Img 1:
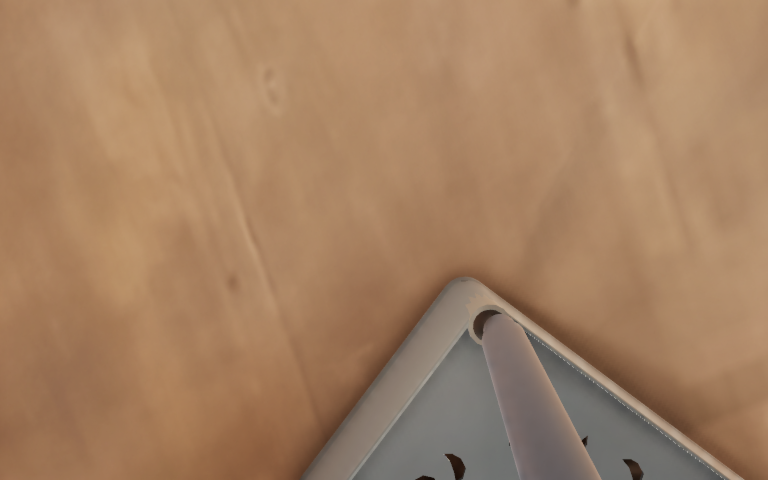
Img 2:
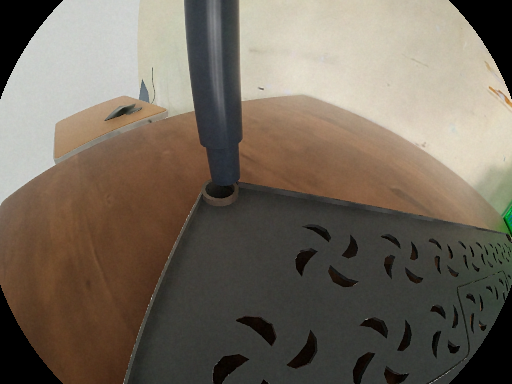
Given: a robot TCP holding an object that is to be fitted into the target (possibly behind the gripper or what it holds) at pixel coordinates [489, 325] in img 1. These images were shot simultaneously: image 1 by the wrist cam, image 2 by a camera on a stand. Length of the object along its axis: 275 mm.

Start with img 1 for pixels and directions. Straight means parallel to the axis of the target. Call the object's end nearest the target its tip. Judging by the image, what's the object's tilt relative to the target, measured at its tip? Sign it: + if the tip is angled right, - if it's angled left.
7°
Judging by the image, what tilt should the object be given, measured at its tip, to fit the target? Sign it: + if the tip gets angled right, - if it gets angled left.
-7°
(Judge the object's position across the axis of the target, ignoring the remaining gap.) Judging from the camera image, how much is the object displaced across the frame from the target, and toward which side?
2.5 mm toward the right
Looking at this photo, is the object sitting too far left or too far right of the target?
It's sitting too far right.
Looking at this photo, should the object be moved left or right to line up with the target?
It should be moved left.
